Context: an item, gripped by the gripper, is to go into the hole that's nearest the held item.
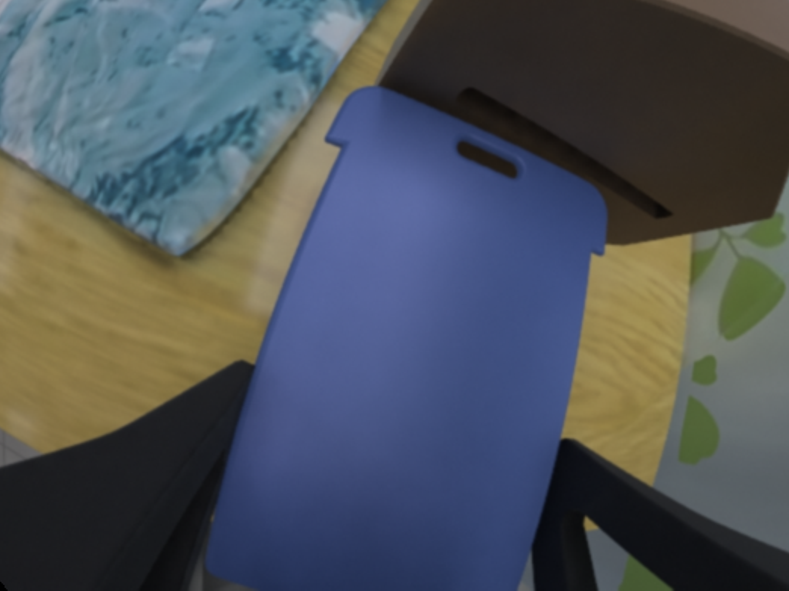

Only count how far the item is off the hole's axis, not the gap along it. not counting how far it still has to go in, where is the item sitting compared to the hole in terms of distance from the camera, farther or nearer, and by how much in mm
nearer, 8.1 mm
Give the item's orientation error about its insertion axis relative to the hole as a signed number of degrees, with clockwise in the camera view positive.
-8.0°
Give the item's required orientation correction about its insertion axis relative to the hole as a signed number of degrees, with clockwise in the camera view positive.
8.0°
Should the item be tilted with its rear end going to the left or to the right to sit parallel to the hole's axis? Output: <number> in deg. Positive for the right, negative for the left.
-1.2
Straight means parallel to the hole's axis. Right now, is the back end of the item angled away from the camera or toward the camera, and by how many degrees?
Toward the camera, 7.4 degrees
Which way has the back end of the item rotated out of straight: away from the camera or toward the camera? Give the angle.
Toward the camera, 7.4°
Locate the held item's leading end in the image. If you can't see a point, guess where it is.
(493, 136)
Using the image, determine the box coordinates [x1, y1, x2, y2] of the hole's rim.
[452, 85, 675, 219]
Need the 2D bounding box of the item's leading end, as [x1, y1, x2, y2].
[374, 82, 596, 188]
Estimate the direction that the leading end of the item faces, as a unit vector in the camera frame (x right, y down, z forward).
[0.25, -0.88, 0.41]
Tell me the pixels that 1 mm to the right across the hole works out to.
4.0
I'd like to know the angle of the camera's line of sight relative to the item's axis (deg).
51.2°
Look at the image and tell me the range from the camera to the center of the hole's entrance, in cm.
10.0 cm
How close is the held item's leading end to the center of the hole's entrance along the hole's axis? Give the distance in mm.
2.3 mm
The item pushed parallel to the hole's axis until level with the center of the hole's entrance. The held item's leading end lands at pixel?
(495, 128)
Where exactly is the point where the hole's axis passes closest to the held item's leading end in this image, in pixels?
(583, 172)
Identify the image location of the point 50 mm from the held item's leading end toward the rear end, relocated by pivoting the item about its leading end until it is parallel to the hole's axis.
(436, 357)
